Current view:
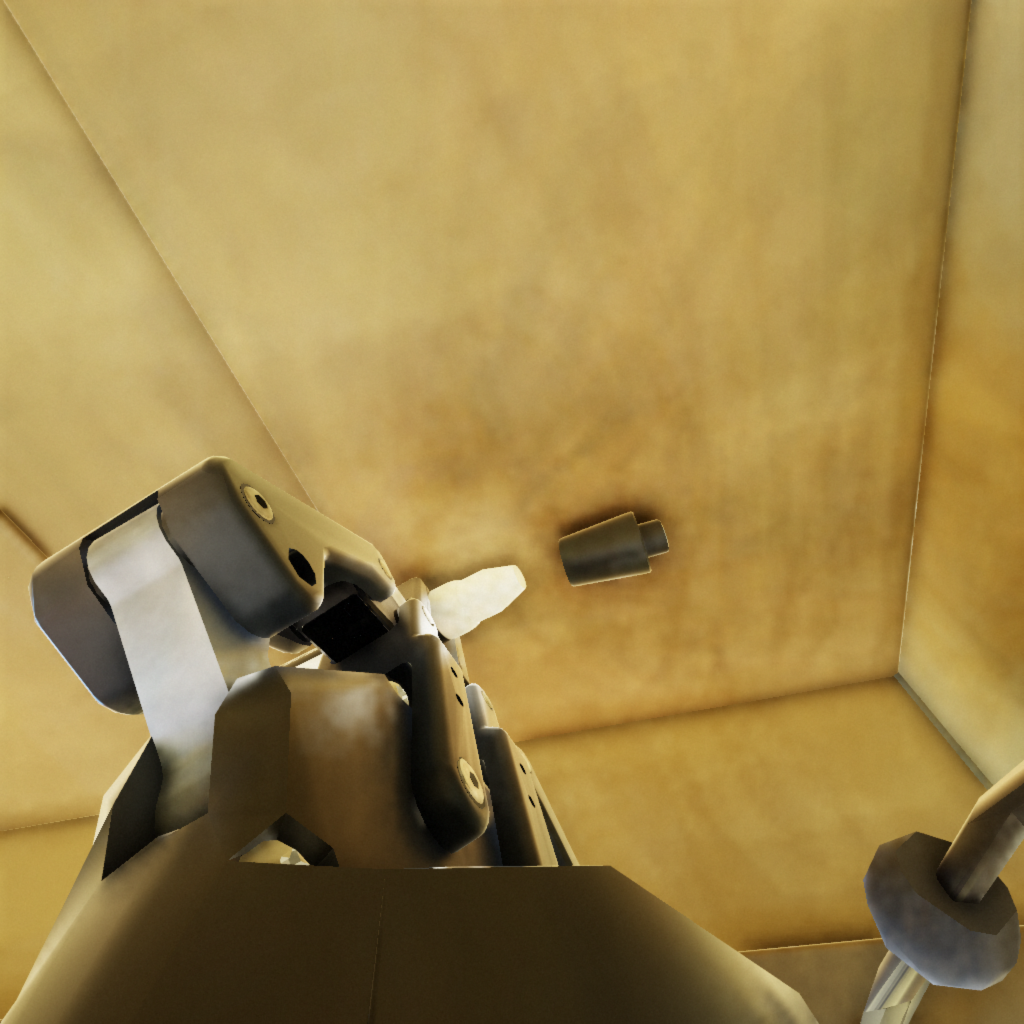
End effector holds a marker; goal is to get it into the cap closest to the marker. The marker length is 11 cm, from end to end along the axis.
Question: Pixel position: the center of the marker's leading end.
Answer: (519, 576)
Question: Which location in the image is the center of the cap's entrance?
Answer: (566, 562)
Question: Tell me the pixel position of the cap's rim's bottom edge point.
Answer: (573, 585)
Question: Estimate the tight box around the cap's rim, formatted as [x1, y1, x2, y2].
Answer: [559, 539, 573, 585]
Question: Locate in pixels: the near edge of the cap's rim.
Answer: (563, 563)
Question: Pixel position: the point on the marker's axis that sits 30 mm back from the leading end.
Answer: (439, 616)
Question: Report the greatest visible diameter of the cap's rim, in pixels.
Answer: 48 px
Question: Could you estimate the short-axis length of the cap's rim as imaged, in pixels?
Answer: 6 px
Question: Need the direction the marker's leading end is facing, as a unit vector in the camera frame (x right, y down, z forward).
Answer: [0.86, -0.46, -0.22]
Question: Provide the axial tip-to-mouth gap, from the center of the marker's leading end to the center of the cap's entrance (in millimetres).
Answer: 15.0 mm
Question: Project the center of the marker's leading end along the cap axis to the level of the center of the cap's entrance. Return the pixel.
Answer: (566, 563)
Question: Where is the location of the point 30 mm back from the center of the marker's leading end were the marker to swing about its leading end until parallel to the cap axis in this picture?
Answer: (432, 601)
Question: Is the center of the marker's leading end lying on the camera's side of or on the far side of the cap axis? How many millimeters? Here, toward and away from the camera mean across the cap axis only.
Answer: Hard to tell from this view: somewhere between 9.0 mm to the camera's side and 2.0 mm to the far side. I'd look again from closer, or from another side.
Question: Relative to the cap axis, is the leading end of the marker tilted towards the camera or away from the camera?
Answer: towards
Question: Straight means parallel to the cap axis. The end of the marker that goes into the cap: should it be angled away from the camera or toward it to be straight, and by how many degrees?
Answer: Away from the camera, 2°
